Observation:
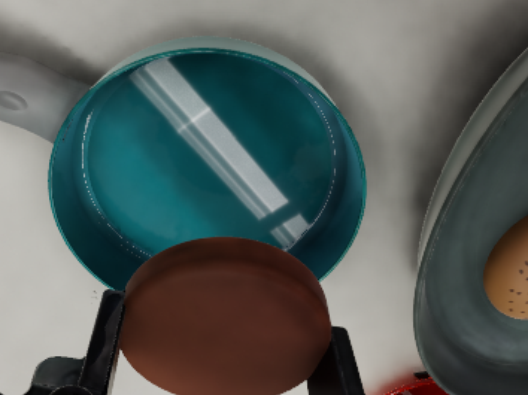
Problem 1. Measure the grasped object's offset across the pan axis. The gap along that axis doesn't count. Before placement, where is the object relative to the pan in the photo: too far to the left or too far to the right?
It's too far to the right.
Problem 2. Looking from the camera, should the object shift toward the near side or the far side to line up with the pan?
Near side
